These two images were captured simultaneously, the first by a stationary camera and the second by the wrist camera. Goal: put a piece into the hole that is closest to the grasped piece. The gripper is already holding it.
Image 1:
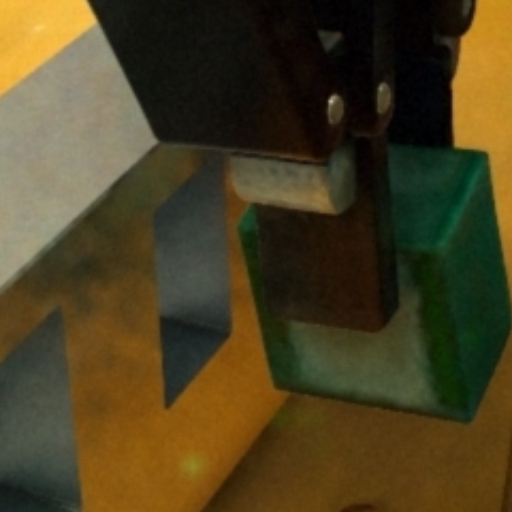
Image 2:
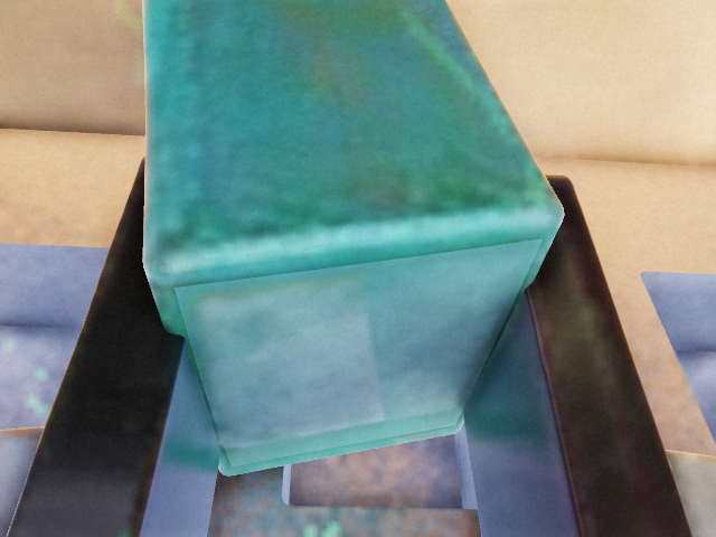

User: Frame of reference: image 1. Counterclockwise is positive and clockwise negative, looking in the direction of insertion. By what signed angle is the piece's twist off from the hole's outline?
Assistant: +12°
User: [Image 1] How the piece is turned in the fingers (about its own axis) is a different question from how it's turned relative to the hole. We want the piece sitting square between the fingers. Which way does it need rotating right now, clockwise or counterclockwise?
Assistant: It needs rotating clockwise, by 12°.
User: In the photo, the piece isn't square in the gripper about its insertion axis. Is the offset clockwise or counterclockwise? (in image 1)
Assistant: Counterclockwise
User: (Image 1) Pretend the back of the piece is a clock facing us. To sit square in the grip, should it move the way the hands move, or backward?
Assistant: It should move the way the hands move, 12°.
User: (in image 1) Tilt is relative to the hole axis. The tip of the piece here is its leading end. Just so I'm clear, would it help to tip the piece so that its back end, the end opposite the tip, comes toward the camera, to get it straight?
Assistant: No
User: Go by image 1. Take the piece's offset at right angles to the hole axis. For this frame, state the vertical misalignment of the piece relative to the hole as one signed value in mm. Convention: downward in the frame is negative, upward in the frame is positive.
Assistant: +6.1 mm
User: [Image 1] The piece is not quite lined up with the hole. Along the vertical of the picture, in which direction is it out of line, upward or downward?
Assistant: Upward
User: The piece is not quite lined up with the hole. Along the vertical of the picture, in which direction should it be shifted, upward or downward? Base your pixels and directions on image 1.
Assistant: Downward
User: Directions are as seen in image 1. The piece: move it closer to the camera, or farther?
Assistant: Closer
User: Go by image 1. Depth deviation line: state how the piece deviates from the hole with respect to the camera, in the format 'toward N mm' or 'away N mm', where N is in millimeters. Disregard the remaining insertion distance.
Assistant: away 9.5 mm
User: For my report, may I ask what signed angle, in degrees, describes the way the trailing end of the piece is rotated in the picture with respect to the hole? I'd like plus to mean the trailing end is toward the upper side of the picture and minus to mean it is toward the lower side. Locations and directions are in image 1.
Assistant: +4°
